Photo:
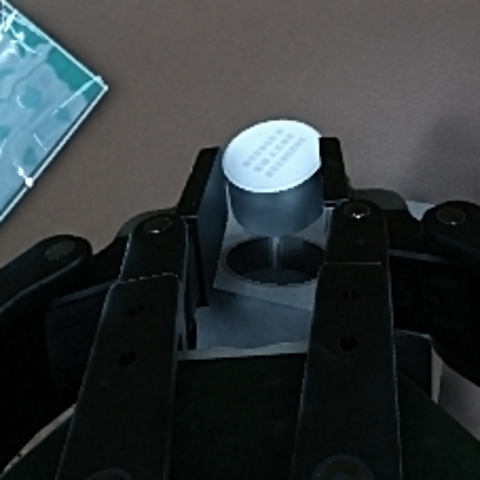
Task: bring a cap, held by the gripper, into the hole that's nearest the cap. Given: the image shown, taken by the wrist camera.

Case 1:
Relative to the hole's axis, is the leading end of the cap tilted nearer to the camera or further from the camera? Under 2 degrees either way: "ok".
further
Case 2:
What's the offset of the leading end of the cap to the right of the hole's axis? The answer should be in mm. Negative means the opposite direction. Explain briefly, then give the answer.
Leading end at (280, 194), hole at (278, 258)
Gap along the axis ≈ 17.6 mm
Pushed straight in, it lands at (278, 258)
Its miss has a component of 0.7 px to the left
Scale that way ≈ 3.4 px/mm
Offset = 0.7 / 3.4 = 0.2 mm
So: -0.2
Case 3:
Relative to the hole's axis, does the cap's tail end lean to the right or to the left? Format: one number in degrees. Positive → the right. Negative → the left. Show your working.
Leading end at (280, 194)
10 mm back along its center line: (276, 167)
If it were straight, that would be at (282, 159)
The difference has a component of 5.5 px to the left
At about 3.35 px/mm, that's 5.5 / 3.35 = 1.6 mm
Its tail end leans asin(1.6 / 10) = 9° that way, so its leading end points to the right
So: -9
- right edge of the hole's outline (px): (331, 260)
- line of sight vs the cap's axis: 47 degrees
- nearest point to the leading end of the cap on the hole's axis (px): (281, 194)
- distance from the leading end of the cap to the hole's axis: 0.2 mm
